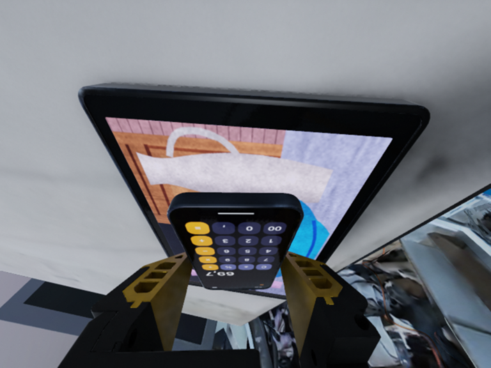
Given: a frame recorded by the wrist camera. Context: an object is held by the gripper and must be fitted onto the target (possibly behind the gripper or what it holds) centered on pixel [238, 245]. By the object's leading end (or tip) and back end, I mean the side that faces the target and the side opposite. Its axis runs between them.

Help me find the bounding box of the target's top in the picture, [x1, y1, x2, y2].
[68, 84, 444, 301]
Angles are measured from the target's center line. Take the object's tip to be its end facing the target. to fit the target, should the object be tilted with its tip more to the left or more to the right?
right
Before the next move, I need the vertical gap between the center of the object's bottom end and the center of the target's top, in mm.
10.9 mm
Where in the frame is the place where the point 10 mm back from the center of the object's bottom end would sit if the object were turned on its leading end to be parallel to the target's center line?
x=235, y=262
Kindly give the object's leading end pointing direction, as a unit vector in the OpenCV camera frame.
[-0.02, -0.68, 0.73]
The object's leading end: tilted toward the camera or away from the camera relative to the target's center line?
toward
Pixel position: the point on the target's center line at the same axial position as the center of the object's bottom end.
x=236, y=256
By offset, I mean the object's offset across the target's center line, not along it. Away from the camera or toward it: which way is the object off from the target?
toward
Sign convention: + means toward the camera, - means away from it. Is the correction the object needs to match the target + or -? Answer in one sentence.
The correction is -.
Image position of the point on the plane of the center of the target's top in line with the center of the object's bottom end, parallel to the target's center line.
x=239, y=240
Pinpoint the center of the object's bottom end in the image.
x=237, y=251
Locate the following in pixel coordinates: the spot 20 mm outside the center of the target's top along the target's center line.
x=234, y=266
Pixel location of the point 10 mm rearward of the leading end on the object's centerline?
x=237, y=263
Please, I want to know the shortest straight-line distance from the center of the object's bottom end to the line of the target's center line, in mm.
9.5 mm
